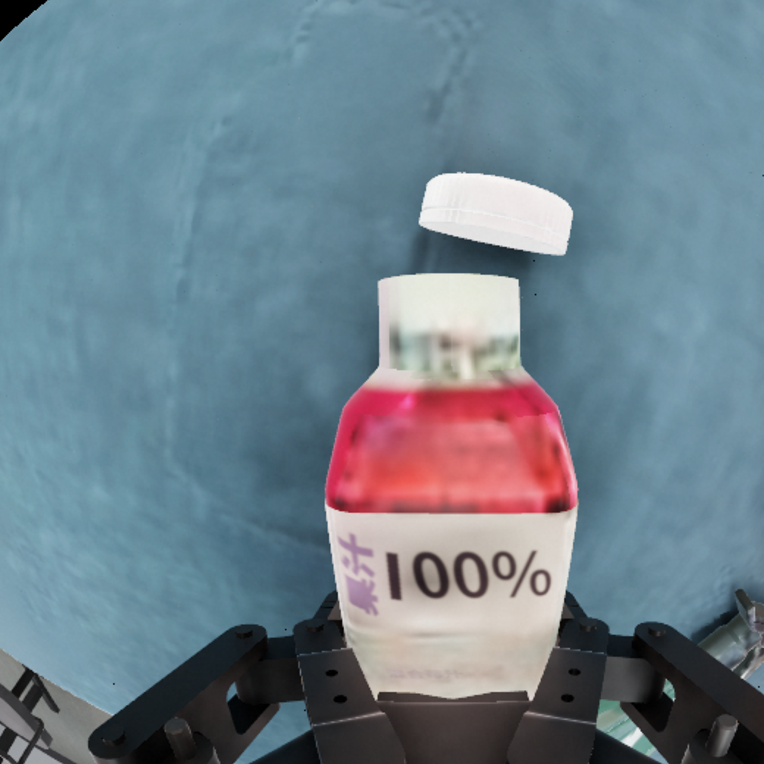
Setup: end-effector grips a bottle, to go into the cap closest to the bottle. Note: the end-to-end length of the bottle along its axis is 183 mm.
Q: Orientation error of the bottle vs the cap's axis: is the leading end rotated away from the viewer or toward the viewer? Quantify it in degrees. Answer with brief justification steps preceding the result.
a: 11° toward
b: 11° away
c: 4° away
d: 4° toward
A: If it were straight, the bottle would be seen about 90° from end-on
It's seen about 86° from end-on
Its rear end leans 90 - 86 = 4° toward the viewer, so its leading end points away from the viewer
Answer: c
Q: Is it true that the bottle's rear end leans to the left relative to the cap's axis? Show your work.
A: Leading end at (448, 278)
50 mm back along its center line: (450, 472)
If it were straight, that would be at (413, 463)
The difference has a component of 37.9 px to the right
At about 3.7 px/mm, that's 37.9 / 3.7 = 10.2 mm
Its rear end leans asin(10.2 / 50) = 12° that way, so its leading end points to the left
Answer: no
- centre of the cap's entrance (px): (492, 236)
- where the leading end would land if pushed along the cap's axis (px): (459, 224)
